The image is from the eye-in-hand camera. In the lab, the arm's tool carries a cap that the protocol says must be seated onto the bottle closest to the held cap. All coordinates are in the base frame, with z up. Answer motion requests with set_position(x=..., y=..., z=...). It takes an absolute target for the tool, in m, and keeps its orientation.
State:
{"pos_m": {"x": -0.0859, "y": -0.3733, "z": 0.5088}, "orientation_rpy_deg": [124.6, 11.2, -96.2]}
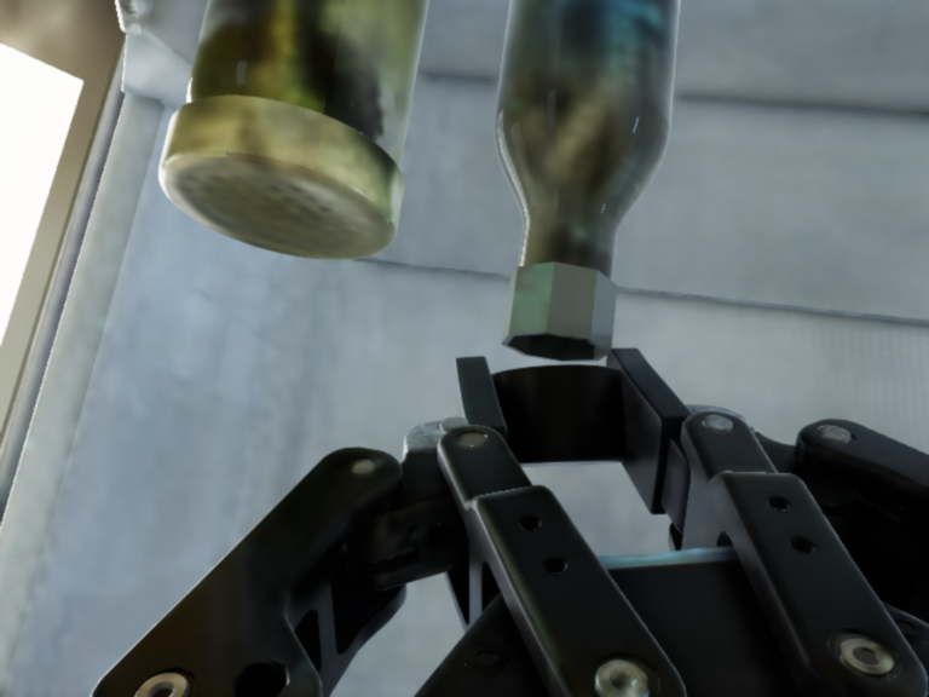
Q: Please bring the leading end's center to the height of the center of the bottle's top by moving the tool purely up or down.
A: set_position(x=-0.0859, y=-0.3733, z=0.5017)
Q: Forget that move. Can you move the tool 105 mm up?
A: set_position(x=-0.0859, y=-0.3733, z=0.6138)
